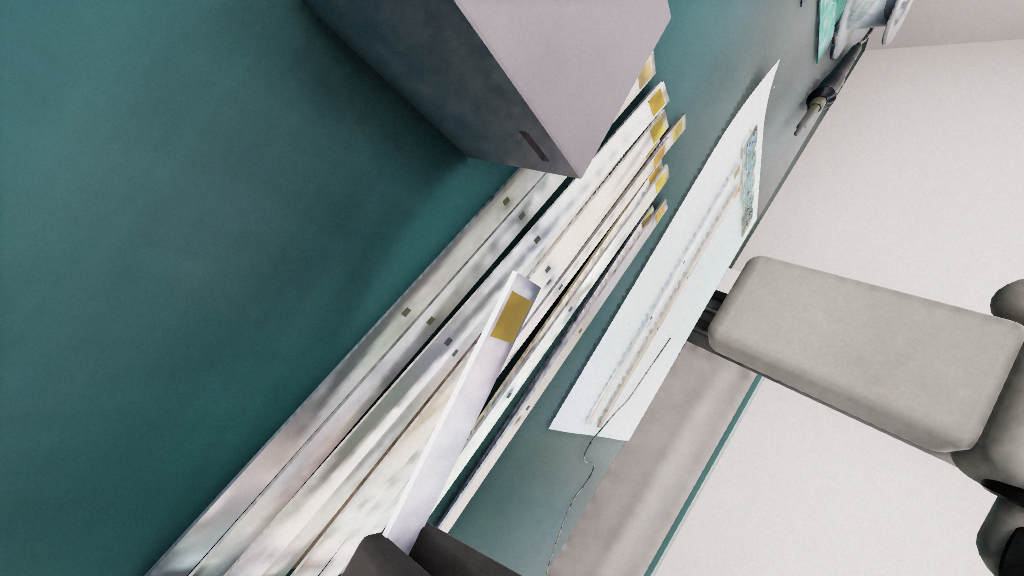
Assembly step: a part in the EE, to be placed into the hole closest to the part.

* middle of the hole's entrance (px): (535, 147)
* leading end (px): (527, 279)
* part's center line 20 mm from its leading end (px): (482, 370)
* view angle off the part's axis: 85°
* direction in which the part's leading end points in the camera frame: [0.44, -0.90, 0.04]
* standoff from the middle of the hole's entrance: 25.4 mm
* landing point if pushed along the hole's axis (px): (589, 168)
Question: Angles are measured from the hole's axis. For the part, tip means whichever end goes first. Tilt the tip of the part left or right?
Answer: Right
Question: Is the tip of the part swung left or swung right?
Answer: It's swung left.
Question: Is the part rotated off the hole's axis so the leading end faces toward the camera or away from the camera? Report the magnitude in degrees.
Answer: 2° away
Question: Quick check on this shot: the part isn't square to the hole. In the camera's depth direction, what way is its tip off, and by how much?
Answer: Away from the camera, 2°
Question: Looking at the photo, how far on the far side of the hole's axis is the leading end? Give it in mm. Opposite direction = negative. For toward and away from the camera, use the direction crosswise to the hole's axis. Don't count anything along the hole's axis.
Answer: -4.8
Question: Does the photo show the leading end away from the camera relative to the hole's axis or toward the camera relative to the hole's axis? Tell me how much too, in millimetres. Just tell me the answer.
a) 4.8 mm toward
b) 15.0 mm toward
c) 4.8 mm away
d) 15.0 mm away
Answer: a
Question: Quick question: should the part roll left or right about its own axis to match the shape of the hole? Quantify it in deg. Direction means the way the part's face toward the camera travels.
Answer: 0°
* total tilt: 4°
